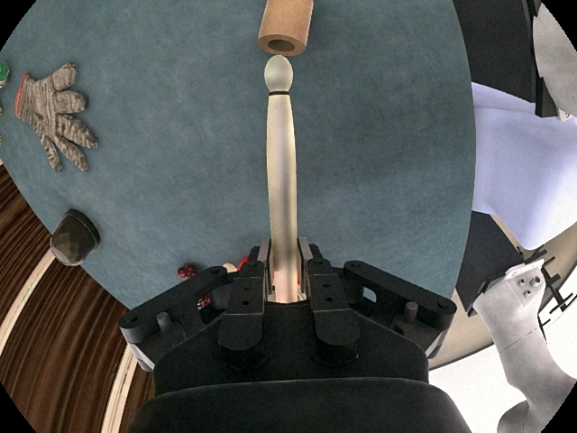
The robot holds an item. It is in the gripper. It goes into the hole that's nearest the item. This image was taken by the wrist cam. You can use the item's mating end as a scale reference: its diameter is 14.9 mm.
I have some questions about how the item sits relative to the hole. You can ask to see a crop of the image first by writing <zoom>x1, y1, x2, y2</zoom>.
<zoom>190, 0, 370, 180</zoom>
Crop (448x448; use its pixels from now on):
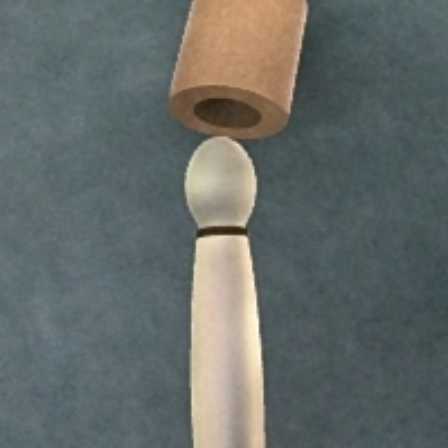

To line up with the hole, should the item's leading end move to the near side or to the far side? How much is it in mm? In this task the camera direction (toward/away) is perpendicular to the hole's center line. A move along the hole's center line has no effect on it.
far side, 10.9 mm

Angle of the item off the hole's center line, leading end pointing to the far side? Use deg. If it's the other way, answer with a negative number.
-9

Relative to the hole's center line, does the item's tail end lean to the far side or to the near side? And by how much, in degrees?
far side, 9°

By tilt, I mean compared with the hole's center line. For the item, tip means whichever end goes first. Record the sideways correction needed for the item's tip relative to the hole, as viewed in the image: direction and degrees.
Right, 11°

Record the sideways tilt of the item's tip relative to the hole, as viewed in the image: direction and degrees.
Left, 11°
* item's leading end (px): (219, 137)
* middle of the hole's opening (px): (227, 114)
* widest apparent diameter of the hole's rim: 70 px
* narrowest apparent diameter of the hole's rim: 30 px
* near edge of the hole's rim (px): (230, 98)
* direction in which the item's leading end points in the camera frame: [-0.03, -0.91, -0.41]
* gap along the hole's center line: 12.2 mm
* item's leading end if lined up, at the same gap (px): (218, 156)
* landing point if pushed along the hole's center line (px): (228, 92)
